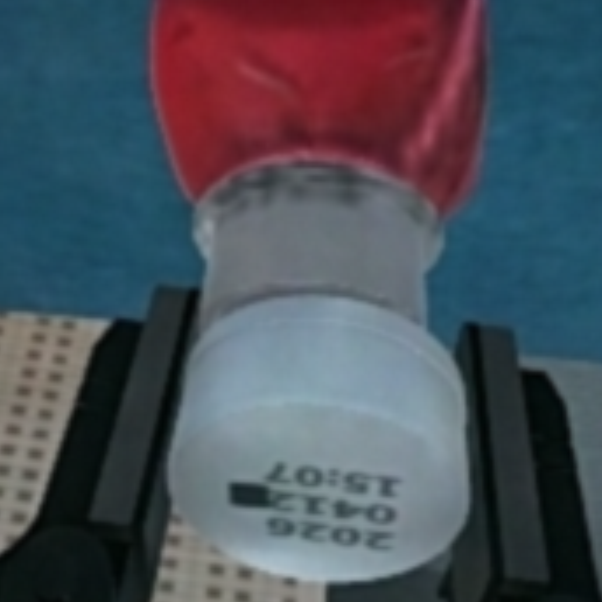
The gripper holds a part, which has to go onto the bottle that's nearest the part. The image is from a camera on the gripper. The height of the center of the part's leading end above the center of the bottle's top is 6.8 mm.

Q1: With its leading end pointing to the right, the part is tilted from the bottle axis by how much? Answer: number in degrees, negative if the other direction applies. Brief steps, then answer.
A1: Leading end at (323, 392)
10 mm back along its center line: (318, 454)
If it were straight, that would be at (319, 464)
The difference has a component of 1.7 px to the left
At about 7.36 px/mm, that's 1.7 / 7.36 = 0.2 mm
Its rear end leans asin(0.2 / 10) = 1° that way, so its leading end points to the right
Answer: 1
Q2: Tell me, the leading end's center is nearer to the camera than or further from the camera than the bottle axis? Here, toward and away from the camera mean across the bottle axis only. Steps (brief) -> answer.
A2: Leading end at (323, 392), bottle at (311, 339)
Gap along the axis ≈ 6.8 mm
Pushed straight on, it lands at (325, 347)
Its miss has a component of 7.5 px further from the camera
Scale that way ≈ 2.96 px/mm
Offset = 7.5 / 2.96 = 2.5 mm
Answer: Further
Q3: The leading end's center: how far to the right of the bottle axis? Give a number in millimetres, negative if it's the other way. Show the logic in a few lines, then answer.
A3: Leading end at (323, 392), bottle at (311, 339)
Gap along the axis ≈ 6.8 mm
Pushed straight on, it lands at (325, 347)
Its miss has a component of 14.0 px to the right
Scale that way ≈ 6.73 px/mm
Offset = 14.0 / 6.73 = 2.1 mm
Answer: 2.1
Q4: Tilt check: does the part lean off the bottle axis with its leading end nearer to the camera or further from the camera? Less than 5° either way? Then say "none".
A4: Further
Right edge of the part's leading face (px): (463, 405)
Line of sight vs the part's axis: 53°
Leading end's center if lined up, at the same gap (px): (309, 384)
